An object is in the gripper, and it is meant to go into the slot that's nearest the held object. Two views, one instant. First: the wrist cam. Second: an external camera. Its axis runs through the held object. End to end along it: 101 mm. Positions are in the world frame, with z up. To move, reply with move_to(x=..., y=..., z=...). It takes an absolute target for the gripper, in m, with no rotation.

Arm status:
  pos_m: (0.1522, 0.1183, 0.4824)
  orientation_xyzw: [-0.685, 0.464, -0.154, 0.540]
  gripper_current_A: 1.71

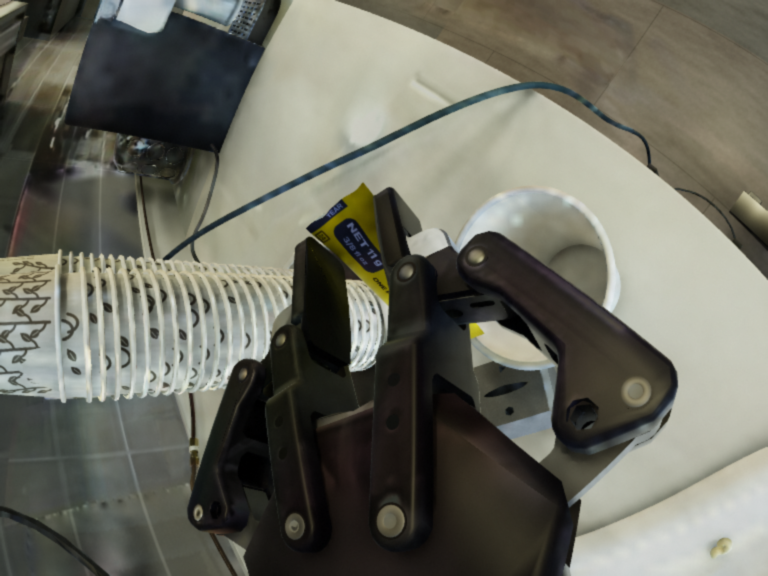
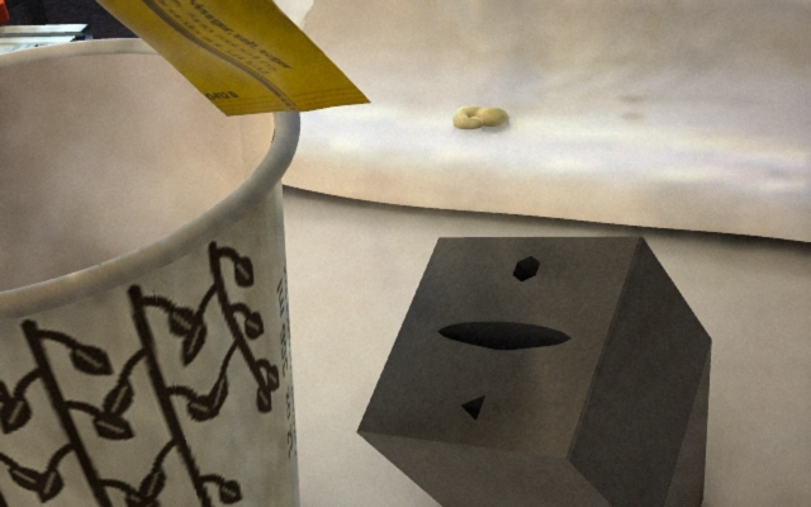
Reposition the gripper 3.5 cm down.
move_to(x=0.1522, y=0.1183, z=0.4474)
